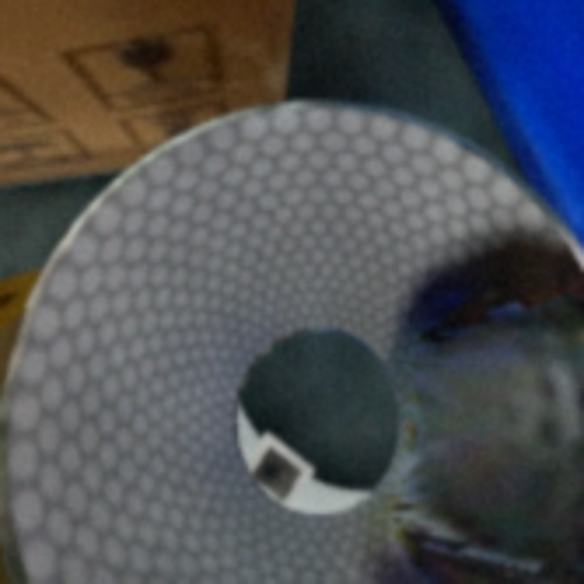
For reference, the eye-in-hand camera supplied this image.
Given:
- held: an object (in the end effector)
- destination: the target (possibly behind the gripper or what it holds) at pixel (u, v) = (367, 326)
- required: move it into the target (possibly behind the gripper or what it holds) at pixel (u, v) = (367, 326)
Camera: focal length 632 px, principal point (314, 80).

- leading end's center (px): (318, 415)
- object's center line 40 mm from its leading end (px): (320, 370)
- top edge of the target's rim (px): (363, 180)
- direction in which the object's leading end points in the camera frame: [0.00, 0.58, 0.82]
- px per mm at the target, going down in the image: 4.4
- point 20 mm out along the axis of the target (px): (379, 325)

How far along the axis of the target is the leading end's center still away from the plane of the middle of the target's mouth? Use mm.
Unclear when looking along the axis: about 31 to 48 mm. A look from the side would settle it.
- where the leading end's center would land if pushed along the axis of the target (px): (309, 396)
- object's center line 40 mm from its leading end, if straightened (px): (338, 455)

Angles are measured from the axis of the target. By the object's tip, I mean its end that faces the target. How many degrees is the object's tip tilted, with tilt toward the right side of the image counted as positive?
3°

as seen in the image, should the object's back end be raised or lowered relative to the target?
it should be lowered.

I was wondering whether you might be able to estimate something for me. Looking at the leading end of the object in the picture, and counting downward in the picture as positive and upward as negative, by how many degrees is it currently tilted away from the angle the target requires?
+13°

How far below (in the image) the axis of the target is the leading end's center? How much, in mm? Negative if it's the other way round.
+15.2

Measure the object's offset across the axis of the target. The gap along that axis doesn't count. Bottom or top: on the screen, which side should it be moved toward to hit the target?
top
